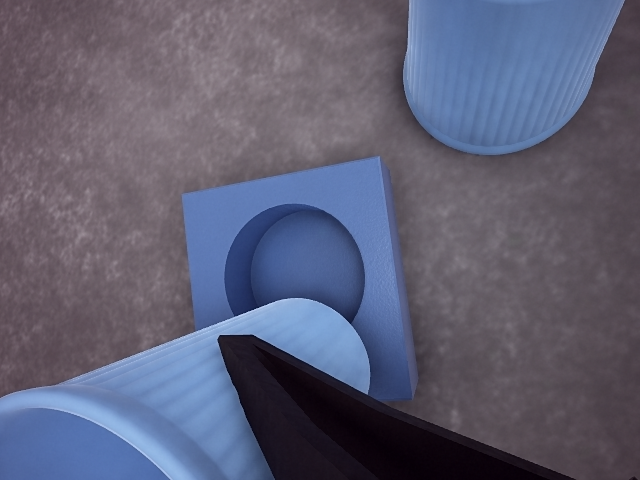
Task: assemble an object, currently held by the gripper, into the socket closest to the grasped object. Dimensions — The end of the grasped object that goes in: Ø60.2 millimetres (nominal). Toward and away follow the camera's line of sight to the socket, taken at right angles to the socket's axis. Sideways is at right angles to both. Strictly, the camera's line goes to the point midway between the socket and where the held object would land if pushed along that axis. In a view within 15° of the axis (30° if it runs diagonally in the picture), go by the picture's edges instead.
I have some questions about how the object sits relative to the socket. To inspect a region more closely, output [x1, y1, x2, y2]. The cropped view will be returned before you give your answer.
[80, 90, 470, 480]
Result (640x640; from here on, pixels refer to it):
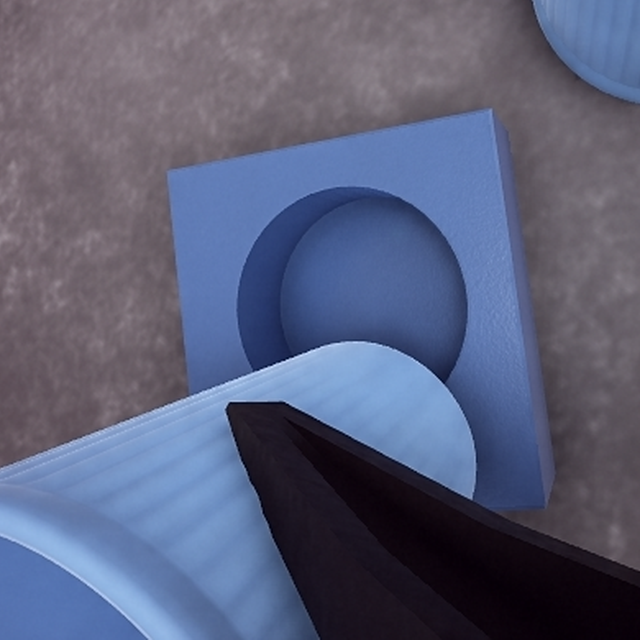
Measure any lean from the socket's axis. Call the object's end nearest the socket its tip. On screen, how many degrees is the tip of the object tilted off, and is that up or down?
9°, up
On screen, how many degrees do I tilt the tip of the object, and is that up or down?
9°, down
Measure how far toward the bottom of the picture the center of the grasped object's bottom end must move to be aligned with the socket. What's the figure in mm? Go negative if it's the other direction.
-34.2
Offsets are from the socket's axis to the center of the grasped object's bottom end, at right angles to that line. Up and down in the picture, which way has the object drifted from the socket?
Down
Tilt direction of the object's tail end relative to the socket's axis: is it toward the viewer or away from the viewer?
away
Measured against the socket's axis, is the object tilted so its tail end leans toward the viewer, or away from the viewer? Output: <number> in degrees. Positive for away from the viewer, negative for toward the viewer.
9
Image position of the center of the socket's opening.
(346, 308)
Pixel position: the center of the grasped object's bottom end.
(369, 447)
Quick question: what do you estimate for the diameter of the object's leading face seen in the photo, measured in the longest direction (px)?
227 px
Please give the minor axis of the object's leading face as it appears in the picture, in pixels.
189 px
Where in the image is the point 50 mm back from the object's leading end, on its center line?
(260, 562)
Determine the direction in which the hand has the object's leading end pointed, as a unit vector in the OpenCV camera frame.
[0.36, -0.16, 0.92]
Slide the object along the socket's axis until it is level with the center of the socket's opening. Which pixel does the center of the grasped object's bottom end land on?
(377, 442)
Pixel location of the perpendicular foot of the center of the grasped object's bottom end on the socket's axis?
(338, 309)
